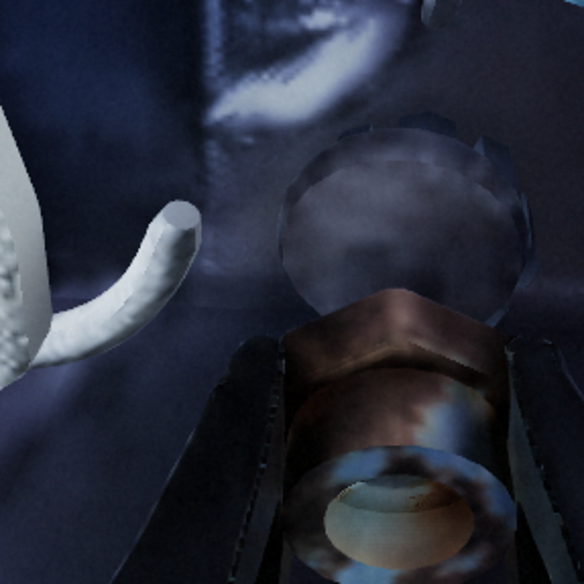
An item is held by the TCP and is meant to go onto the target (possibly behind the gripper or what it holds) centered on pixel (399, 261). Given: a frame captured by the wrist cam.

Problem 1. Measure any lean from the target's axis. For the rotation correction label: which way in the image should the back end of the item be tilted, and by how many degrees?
Left, 4°
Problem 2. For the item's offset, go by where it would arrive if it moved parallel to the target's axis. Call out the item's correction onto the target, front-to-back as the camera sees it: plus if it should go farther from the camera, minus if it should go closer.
-2.0 mm
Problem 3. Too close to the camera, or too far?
Too far.
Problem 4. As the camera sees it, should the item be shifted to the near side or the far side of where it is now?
the near side
